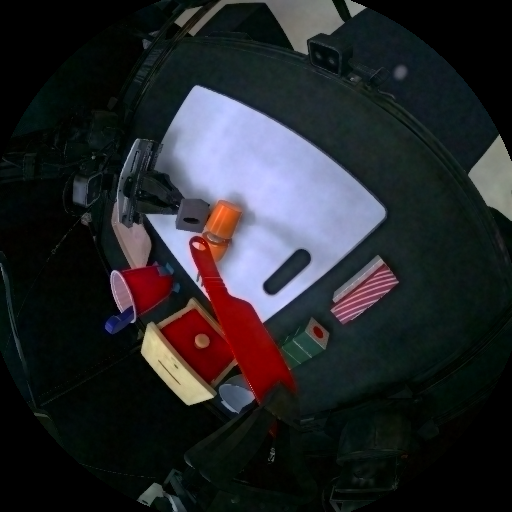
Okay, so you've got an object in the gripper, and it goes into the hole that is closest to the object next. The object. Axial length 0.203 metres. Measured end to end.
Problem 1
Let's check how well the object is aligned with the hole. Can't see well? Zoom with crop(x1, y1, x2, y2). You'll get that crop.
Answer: crop(140, 180, 240, 280)
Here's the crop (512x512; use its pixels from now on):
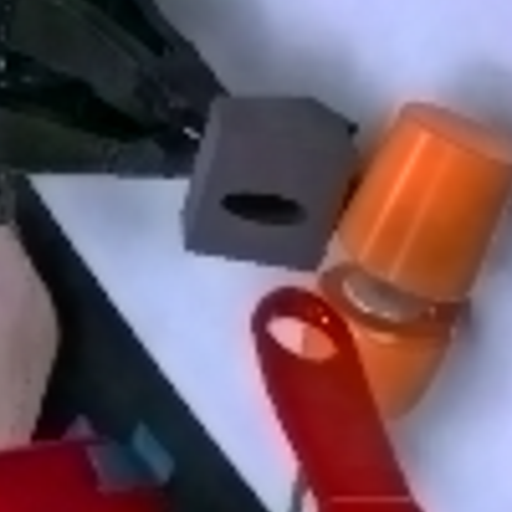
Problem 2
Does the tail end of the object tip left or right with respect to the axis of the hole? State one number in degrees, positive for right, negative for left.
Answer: +5
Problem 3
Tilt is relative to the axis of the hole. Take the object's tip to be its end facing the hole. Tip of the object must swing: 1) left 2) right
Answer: 2
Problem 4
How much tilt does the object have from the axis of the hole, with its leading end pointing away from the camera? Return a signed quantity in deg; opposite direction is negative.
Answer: -7
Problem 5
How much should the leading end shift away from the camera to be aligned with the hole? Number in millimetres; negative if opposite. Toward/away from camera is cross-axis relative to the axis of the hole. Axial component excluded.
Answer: +3.6
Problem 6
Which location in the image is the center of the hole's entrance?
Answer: (265, 208)
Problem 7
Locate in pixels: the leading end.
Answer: (284, 295)
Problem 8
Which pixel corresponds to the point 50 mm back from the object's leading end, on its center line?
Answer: (356, 458)
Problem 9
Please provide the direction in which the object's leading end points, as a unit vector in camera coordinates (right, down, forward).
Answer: [-0.48, -0.67, 0.57]
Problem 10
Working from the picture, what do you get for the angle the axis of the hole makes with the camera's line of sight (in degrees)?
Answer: 29°
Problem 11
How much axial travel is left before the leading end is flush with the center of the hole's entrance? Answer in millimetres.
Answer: Hard to tell from this far: roughly 26 to 53 mm. A closer look would settle it.
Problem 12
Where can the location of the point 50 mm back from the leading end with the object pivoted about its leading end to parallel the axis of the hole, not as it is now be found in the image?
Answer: (326, 445)
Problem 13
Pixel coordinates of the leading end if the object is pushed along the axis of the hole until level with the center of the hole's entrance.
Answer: (260, 197)
